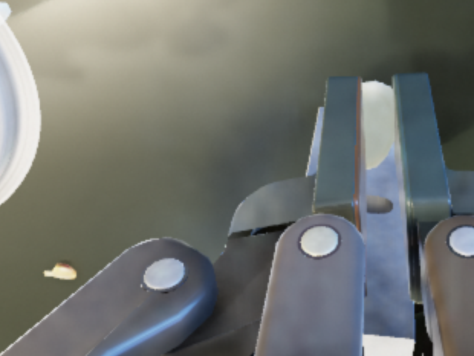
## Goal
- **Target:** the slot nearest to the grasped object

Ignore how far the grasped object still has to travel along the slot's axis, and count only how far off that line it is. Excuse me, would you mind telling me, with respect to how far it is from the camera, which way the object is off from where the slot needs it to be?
Too far from the camera
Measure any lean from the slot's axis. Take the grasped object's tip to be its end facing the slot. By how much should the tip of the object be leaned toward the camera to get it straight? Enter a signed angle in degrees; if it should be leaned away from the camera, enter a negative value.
-7°
